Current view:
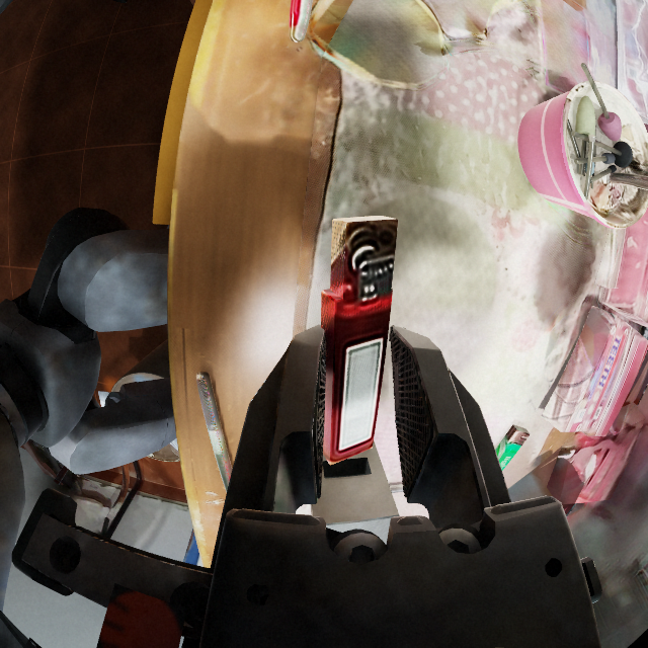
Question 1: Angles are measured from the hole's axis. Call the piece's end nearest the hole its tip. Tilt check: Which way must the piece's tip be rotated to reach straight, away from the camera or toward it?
The tip must be rotated 6° toward the camera.
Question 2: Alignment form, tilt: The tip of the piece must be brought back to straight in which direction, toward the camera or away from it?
The tip must be brought back 6° toward the camera.
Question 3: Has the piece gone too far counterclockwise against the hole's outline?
Yes
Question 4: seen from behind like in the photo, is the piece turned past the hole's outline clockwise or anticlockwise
anticlockwise
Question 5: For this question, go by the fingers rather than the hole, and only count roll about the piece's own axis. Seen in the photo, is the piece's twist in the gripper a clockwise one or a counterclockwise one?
It's a counterclockwise twist.
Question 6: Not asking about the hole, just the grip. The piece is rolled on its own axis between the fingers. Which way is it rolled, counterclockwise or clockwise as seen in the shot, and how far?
Counterclockwise, 27°
